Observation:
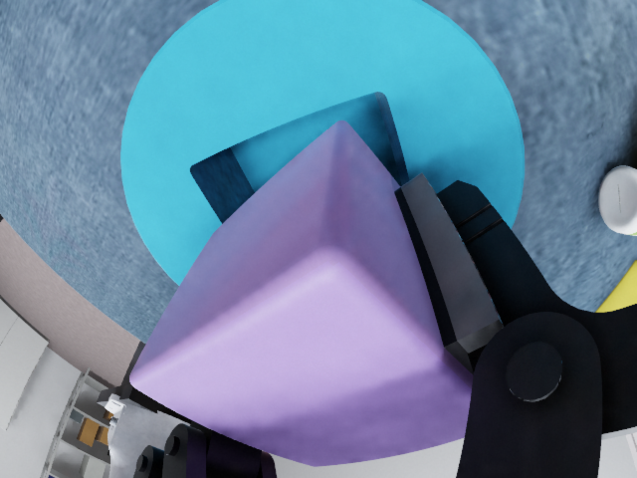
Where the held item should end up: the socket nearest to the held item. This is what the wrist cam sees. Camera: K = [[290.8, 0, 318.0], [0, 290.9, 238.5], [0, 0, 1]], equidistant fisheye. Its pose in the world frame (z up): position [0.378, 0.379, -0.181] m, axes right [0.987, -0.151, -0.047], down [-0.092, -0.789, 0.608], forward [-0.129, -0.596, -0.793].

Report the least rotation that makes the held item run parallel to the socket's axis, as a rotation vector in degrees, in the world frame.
[3, 2, 0]

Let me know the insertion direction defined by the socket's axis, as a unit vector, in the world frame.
[0.00, 0.00, -1.00]

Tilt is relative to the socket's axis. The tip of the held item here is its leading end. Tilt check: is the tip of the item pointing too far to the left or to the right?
right

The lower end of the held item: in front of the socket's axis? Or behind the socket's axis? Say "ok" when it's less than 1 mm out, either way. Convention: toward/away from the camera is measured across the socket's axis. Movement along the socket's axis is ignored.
behind

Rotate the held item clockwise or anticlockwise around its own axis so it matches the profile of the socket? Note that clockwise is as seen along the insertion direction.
clockwise

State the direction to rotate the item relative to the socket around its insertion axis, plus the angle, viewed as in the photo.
clockwise, 21°

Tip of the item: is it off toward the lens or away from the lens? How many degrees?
Away from the lens, 3°

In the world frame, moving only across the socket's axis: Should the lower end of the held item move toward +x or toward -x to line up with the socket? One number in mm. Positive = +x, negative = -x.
-4.0
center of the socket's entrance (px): (317, 220)
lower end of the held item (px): (334, 246)
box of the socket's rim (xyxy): [187, 89, 427, 302]
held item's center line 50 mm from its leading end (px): (318, 424)
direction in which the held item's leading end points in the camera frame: [0.09, -0.56, 0.82]
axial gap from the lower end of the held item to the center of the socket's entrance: 4.4 mm
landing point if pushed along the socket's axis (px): (334, 236)
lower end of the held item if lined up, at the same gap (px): (316, 229)
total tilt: 4 degrees
